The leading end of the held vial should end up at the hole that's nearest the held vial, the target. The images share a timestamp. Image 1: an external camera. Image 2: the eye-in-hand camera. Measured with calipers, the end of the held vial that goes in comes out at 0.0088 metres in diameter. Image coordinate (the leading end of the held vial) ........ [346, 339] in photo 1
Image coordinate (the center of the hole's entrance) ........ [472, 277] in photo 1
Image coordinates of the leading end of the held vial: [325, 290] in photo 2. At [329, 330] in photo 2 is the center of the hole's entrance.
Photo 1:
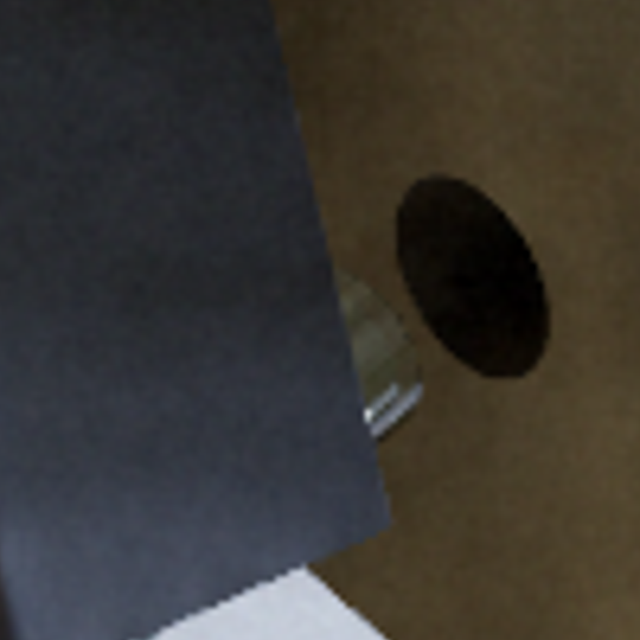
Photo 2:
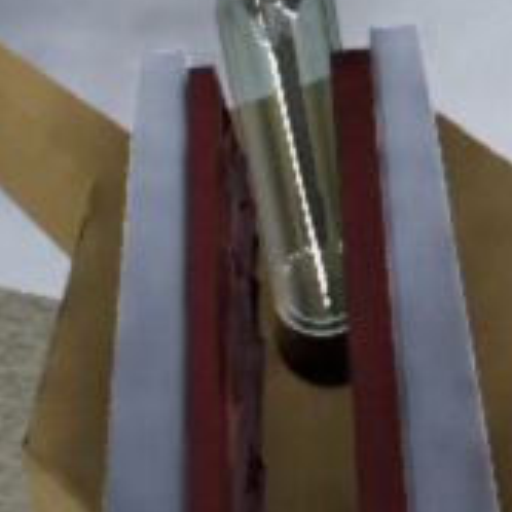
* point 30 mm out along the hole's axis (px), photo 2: [344, 142]
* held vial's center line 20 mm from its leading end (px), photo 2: [297, 134]
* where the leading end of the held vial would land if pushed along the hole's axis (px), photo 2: [321, 335]
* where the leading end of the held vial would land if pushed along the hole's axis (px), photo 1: [478, 268]
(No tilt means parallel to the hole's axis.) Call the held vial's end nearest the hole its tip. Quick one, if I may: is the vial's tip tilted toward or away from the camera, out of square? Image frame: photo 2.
Toward
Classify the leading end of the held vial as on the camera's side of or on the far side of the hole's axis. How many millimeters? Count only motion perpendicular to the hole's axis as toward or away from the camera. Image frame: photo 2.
0.5 mm to the camera's side
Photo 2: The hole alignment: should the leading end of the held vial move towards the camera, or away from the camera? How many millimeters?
0.5 mm away
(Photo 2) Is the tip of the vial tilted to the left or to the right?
The tip is tilted to the right.
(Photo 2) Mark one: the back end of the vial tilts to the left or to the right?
left
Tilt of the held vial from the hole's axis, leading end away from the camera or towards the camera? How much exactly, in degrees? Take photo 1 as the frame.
6 deg away
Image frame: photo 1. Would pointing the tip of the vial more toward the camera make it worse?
No
